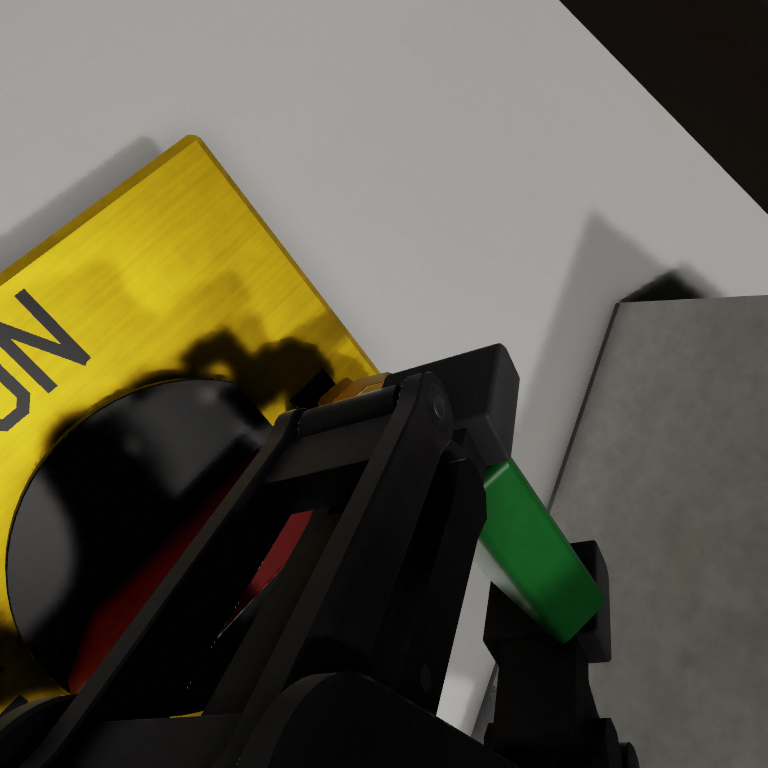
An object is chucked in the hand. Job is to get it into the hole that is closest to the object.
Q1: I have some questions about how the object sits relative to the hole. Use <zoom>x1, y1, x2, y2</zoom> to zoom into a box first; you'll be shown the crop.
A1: <zoom>260, 350, 390, 480</zoom>
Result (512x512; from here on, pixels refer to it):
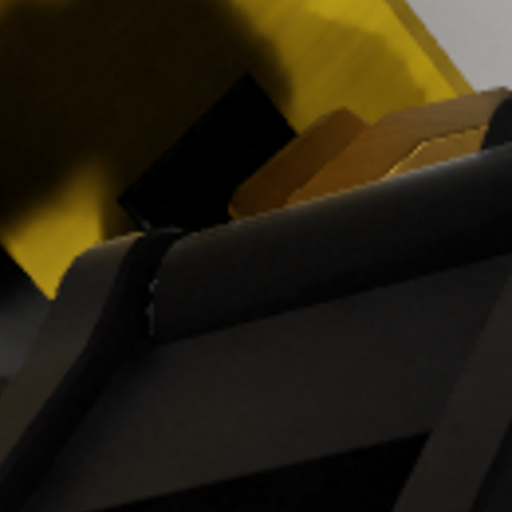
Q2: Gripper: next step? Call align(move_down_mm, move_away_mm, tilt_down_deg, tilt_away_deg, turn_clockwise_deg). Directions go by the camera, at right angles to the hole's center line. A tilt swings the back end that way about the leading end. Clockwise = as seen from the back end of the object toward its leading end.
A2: align(1.3, 1.2, -13, 2, 1)
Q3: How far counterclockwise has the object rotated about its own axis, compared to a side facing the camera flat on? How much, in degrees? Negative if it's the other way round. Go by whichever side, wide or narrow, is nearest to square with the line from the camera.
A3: -11
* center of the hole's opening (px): (239, 204)
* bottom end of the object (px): (309, 195)
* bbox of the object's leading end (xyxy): [219, 102, 397, 287]
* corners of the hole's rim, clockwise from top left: (127, 200), (246, 83), (346, 207), (232, 323)
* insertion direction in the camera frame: [-0.50, -0.06, 0.86]
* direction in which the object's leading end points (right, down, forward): [-0.42, -0.27, 0.87]
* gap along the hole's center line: 1.18 cm
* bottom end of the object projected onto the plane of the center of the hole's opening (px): (226, 180)
